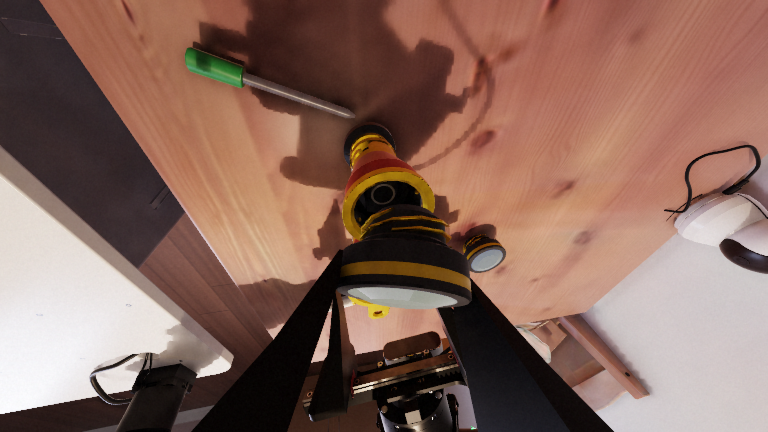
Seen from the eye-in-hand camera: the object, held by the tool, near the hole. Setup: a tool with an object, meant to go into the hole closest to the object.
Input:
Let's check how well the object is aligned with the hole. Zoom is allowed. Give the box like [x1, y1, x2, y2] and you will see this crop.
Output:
[240, 20, 530, 310]
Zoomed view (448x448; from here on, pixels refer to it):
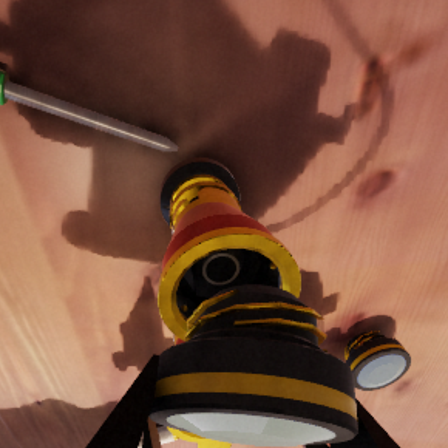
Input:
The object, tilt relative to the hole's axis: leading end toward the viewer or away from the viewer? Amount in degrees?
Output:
19° toward
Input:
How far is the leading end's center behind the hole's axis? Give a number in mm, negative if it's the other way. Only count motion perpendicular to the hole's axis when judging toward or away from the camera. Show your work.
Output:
Leading end at [256, 307], hole at [231, 299]
Gap along the axis ≈ 21.8 mm
Pushed straight in, it lands at [240, 267]
Its miss has a component of 26.6 px toward the viewer
Scale that way ≈ 2.18 px/mm
Offset = 26.6 / 2.18 = 12.2 mm
=> -12.2
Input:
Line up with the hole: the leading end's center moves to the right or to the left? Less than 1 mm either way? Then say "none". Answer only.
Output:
left
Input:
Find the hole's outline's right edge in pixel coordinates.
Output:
[287, 279]
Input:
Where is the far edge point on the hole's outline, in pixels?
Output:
[245, 337]
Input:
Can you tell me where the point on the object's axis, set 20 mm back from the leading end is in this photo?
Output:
[252, 372]
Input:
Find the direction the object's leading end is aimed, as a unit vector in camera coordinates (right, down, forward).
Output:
[0.10, -0.88, 0.46]
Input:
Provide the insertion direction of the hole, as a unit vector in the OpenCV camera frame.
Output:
[-0.17, -0.62, 0.76]
